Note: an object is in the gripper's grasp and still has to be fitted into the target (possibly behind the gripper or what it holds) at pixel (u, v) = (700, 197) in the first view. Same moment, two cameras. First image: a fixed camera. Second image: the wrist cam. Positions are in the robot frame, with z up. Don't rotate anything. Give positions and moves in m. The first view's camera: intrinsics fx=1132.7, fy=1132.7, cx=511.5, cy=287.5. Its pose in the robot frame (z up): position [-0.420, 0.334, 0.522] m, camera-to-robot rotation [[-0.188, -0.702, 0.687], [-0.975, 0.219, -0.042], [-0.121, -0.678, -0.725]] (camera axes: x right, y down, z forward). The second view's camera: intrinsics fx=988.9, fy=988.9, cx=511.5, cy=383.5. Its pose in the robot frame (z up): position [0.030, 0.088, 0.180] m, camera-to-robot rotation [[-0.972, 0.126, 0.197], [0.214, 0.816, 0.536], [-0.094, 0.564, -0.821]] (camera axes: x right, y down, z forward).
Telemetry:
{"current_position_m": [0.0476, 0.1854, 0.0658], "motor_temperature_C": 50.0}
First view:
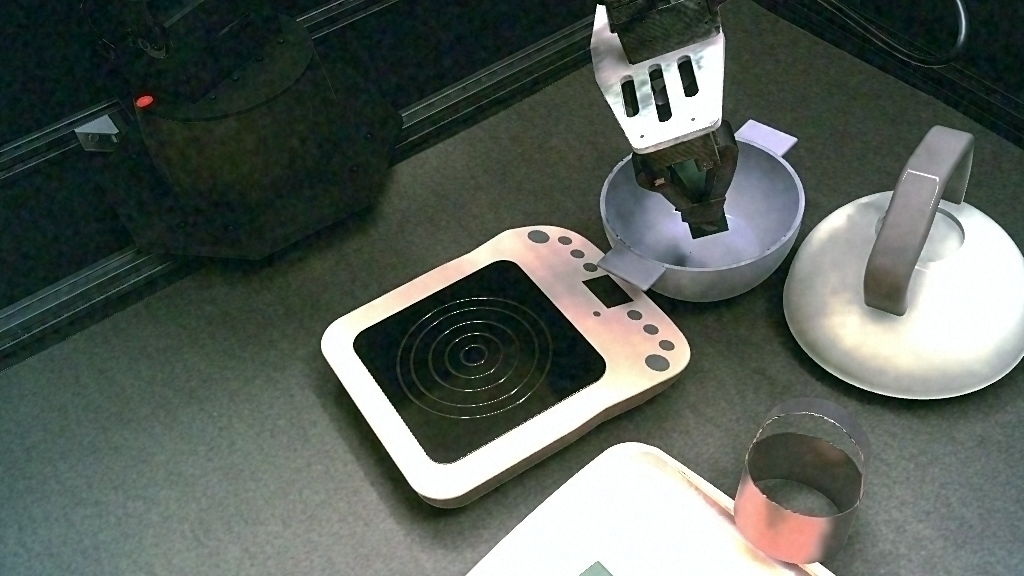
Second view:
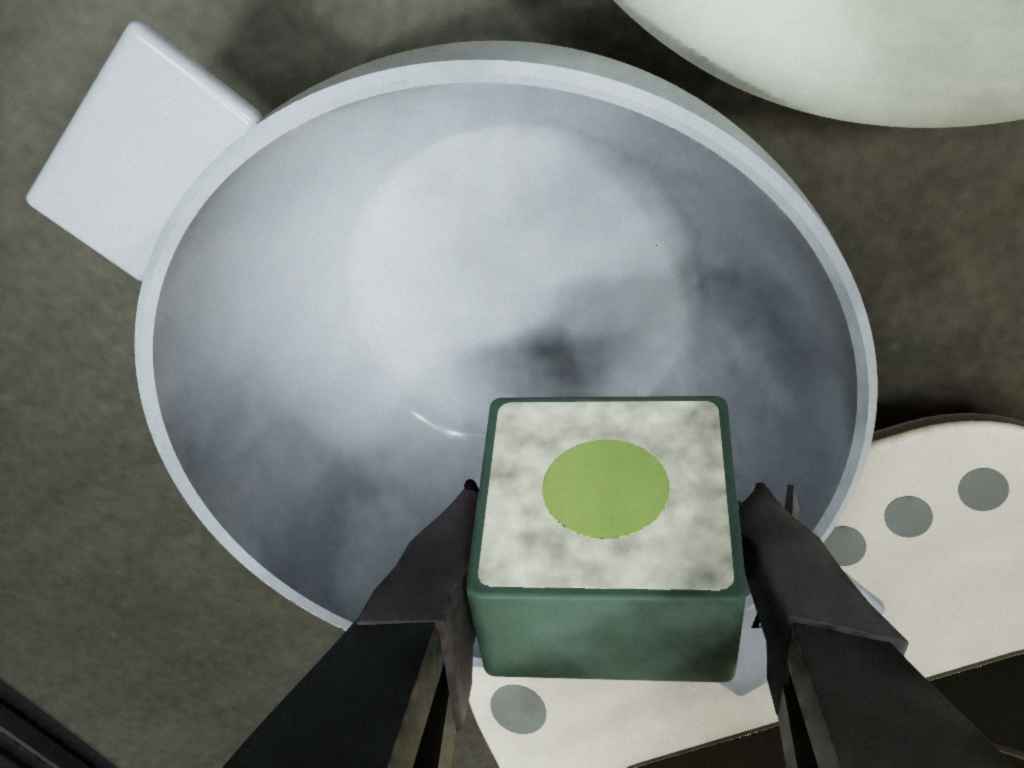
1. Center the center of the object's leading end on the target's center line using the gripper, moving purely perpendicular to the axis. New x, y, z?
[0.0661, 0.1827, 0.0658]

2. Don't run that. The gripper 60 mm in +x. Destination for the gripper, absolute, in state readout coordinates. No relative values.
[0.1076, 0.1854, 0.0658]
